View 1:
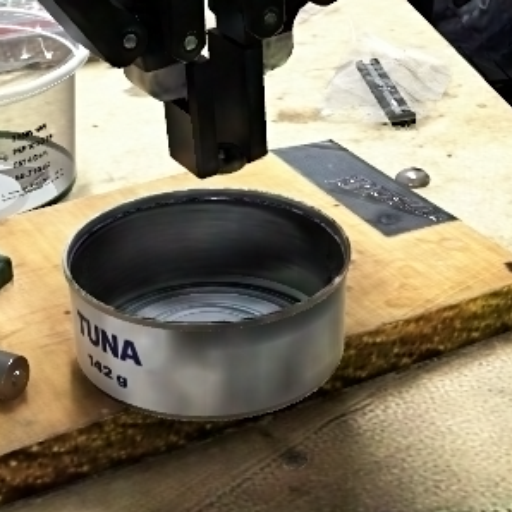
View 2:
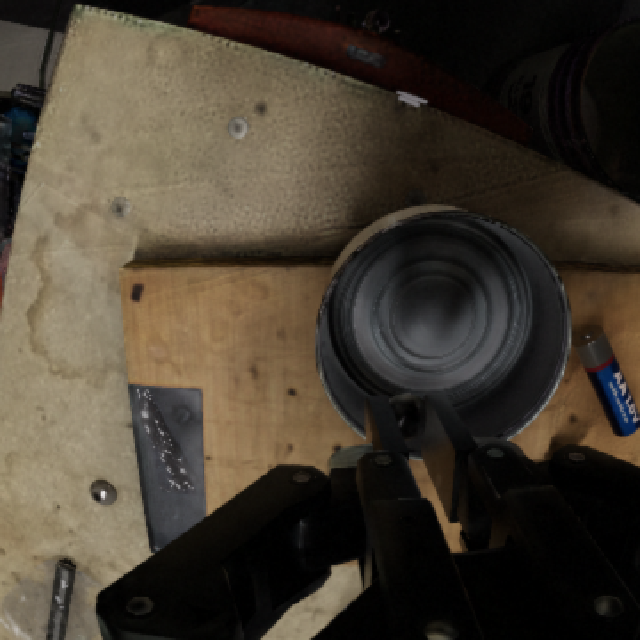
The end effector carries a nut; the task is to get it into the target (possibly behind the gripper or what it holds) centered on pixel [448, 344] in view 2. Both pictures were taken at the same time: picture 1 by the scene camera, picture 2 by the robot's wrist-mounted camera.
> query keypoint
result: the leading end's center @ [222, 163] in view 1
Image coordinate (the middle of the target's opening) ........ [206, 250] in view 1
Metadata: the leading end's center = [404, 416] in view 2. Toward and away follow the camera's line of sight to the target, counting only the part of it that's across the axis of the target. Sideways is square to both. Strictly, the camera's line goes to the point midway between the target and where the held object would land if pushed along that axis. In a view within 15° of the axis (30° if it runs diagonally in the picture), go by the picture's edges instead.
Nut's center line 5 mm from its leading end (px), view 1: [221, 148]
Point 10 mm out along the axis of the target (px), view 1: [204, 220]
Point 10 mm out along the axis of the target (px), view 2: [454, 355]
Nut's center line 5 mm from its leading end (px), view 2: [407, 422]
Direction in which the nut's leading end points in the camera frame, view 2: [-0.03, -0.25, 0.97]
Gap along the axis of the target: 18.2 mm
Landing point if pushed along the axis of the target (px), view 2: [398, 391]
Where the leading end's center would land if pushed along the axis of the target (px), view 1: [224, 217]
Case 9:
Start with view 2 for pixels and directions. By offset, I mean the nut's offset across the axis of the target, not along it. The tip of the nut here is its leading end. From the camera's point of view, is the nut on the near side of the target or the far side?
The far side.
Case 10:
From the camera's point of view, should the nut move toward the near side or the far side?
Toward the near side.
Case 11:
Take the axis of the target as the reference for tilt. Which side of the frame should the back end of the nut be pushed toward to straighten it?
Left
